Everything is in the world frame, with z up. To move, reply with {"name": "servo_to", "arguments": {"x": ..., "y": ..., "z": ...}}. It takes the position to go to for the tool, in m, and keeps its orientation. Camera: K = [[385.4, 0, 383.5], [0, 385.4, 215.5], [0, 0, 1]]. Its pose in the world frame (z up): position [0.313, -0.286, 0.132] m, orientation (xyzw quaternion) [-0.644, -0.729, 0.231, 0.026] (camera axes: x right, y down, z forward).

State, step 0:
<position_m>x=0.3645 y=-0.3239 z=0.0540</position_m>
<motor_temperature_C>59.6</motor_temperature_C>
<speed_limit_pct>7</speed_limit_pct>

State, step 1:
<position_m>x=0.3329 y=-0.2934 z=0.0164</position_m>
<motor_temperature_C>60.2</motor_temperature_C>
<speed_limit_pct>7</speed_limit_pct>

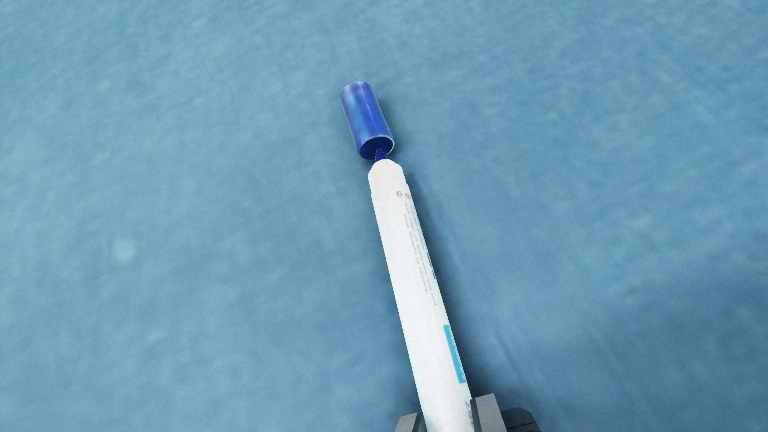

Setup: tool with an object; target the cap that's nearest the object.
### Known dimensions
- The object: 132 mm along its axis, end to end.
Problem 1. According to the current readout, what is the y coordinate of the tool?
-0.2934
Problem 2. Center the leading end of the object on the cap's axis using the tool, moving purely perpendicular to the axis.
{"name": "servo_to", "arguments": {"x": 0.3332, "y": -0.2940, "z": 0.0164}}
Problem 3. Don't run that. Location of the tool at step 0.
x=0.3645 y=-0.3239 z=0.0540
